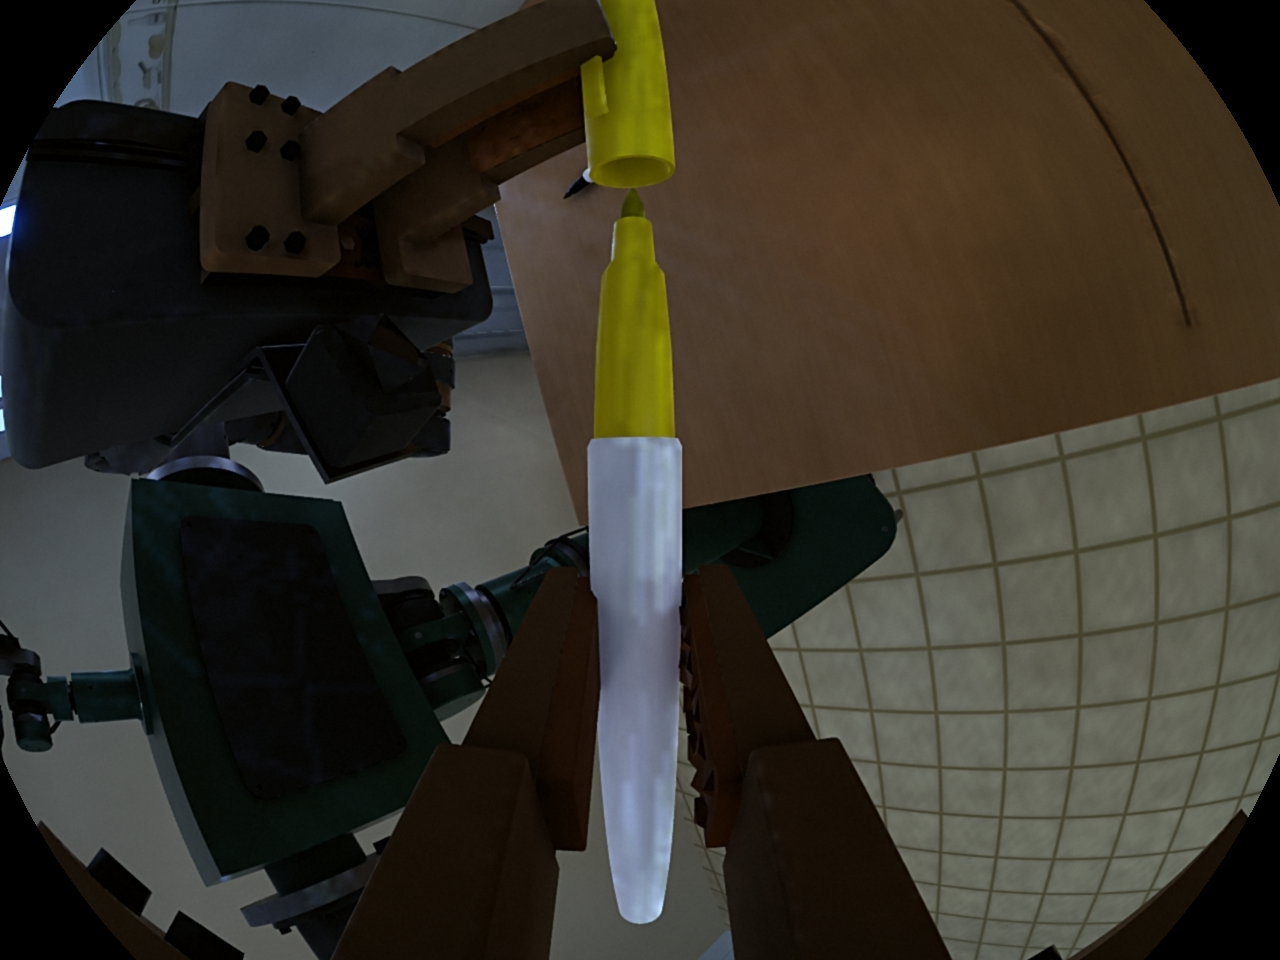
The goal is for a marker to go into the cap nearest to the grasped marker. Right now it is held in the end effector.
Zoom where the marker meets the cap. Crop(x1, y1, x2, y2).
crop(500, 60, 790, 350)
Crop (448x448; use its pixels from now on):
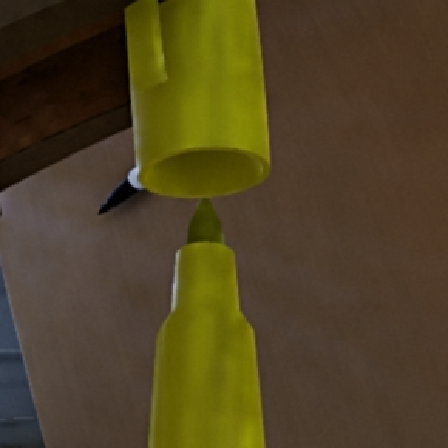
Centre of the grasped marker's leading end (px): [205, 200]
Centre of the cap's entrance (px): [203, 174]
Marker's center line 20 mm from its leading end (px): [206, 398]
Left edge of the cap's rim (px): [145, 179]
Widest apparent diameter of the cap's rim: 117 px
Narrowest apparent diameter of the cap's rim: 44 px
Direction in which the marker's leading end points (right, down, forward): [-0.01, -1.00, -0.04]

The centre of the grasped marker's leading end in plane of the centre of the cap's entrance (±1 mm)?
No
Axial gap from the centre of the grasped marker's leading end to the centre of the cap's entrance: 5 mm
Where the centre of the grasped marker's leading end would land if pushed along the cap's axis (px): [201, 156]

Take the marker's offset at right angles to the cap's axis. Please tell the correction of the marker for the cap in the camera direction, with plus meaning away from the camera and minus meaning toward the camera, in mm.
+4 mm

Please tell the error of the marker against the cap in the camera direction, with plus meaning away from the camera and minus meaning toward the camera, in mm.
-4 mm

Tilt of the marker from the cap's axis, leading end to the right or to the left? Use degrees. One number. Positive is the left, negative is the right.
-3.3

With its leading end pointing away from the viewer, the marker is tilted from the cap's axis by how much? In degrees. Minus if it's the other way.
10.4

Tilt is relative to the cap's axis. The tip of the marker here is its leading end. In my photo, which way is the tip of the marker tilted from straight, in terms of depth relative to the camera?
Away from the camera
